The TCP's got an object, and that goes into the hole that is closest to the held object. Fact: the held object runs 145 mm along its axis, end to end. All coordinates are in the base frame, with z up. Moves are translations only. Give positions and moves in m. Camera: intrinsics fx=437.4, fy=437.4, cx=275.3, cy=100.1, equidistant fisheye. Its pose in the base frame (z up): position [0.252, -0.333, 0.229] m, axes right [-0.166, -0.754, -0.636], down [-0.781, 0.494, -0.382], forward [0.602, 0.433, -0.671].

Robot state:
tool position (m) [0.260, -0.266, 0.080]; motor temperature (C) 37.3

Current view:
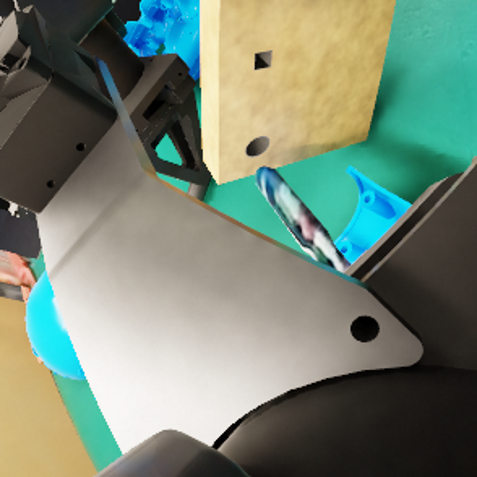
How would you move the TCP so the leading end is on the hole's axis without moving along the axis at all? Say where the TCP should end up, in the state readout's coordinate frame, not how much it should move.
[0.263, -0.272, 0.081]
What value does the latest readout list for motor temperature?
37.3 C
